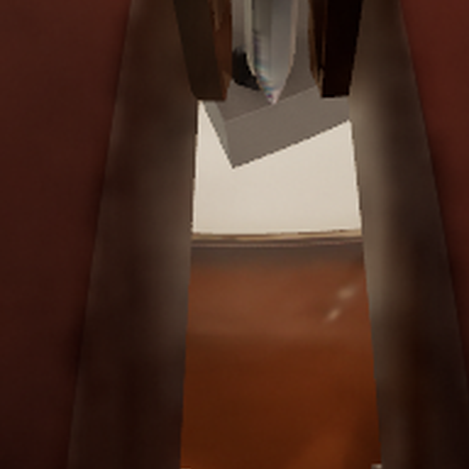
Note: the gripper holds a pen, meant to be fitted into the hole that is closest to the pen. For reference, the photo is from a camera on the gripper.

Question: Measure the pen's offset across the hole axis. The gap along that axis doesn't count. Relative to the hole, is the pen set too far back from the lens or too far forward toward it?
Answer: Too far forward toward the lens, 9 mm.
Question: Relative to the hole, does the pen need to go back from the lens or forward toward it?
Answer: Back from the lens, 9 mm.
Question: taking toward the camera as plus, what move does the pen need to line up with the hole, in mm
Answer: -9 mm
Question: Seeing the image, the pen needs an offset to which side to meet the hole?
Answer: The left
